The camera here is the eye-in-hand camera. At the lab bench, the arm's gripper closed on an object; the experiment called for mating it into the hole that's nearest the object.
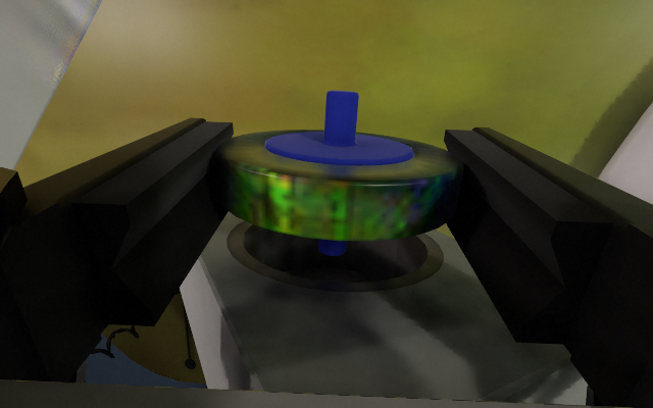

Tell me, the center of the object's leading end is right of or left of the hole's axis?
Left
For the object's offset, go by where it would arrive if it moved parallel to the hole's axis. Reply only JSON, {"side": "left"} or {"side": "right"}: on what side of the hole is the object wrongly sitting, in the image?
{"side": "left"}
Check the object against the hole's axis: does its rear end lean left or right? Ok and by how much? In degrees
Left, 0.6°
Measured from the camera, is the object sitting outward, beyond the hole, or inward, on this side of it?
Inward
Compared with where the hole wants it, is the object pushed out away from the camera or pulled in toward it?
Pulled in
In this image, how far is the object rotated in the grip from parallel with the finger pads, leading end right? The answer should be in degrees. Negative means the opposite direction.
-1.5
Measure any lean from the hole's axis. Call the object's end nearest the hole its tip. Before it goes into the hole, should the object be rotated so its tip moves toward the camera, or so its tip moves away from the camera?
It should be rotated so its tip moves toward the camera.
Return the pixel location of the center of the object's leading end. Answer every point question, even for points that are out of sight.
[332, 250]
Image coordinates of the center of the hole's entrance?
[335, 238]
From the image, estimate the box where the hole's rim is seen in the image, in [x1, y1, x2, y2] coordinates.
[242, 211, 428, 282]
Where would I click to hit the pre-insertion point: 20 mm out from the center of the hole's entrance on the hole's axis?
[339, 181]
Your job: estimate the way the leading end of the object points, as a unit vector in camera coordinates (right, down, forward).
[-0.05, 0.94, 0.34]
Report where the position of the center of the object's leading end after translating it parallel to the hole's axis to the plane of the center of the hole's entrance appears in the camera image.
[331, 262]
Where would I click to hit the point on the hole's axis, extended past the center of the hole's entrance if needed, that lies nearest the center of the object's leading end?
[335, 227]
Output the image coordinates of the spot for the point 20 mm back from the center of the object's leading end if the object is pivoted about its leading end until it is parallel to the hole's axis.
[337, 181]
